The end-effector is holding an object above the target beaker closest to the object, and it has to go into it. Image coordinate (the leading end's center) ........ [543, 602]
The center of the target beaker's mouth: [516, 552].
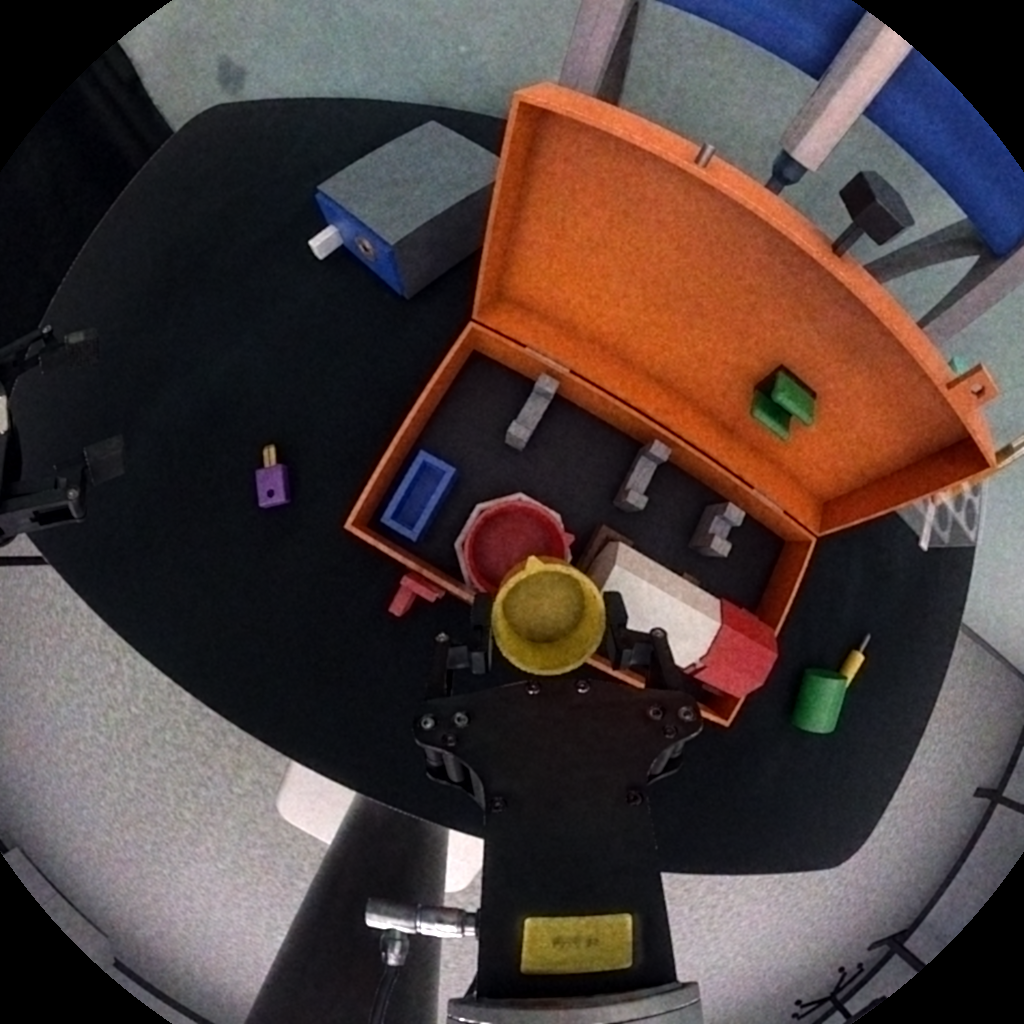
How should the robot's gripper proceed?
Tilt the object's tail end 4° right, pivoting on its leading end. Move the object 13 mm left and 26 mm up in the image. Then push it straight in.

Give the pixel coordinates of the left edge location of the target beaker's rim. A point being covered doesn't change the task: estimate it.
[468, 552]

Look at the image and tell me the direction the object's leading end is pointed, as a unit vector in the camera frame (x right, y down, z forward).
[0.02, 0.03, 1.00]

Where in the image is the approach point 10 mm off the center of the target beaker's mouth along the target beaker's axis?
[517, 553]

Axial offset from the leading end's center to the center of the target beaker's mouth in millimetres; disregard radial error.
Hard to tell when looking along the axis: roughly 0 to 14 mm. A look from the side would settle it.

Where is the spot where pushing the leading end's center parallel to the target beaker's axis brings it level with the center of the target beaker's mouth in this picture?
[541, 600]

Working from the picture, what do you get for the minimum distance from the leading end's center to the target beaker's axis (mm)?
29 mm
